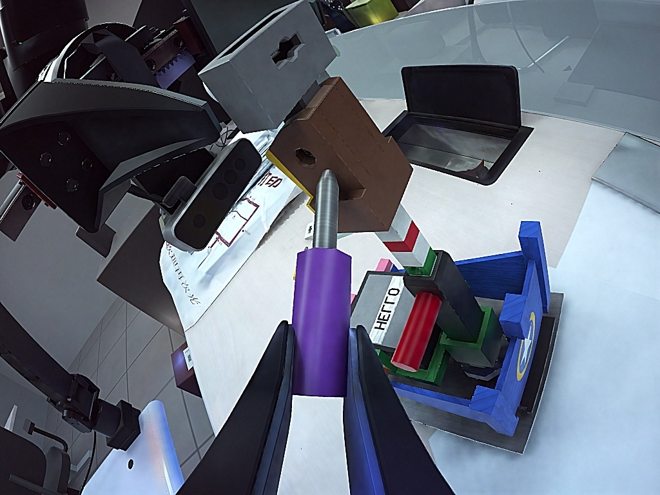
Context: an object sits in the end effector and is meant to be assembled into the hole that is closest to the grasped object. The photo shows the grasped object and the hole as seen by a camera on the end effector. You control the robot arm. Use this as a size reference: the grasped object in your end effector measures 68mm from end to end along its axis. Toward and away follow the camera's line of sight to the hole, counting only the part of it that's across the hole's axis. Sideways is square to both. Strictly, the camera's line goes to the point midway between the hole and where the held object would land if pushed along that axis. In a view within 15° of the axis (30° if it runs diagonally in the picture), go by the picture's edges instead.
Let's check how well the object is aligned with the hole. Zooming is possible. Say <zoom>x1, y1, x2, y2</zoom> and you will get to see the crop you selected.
<zoom>240, 110, 410, 280</zoom>
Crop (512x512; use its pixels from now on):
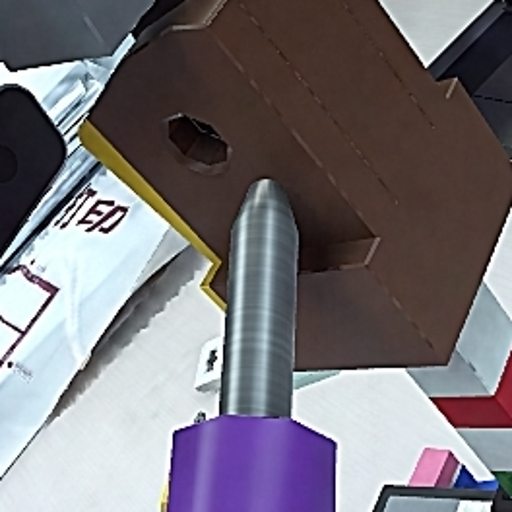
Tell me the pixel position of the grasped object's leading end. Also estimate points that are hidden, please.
[267, 187]
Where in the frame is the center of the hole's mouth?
[194, 144]
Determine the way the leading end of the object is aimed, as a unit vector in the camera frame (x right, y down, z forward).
[0.04, -0.91, 0.41]
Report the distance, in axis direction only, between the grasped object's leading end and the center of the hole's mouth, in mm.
2
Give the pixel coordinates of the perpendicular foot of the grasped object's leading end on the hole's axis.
[185, 158]
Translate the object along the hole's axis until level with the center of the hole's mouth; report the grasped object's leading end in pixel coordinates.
[275, 173]
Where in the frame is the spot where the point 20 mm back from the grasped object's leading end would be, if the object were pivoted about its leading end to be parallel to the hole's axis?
[183, 334]
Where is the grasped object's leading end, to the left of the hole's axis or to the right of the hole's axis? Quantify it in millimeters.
9 mm right
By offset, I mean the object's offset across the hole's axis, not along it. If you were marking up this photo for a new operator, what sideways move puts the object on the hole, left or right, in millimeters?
Left, 9 mm
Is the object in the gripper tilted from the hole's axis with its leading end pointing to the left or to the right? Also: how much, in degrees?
21° left
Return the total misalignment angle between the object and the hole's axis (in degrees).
22
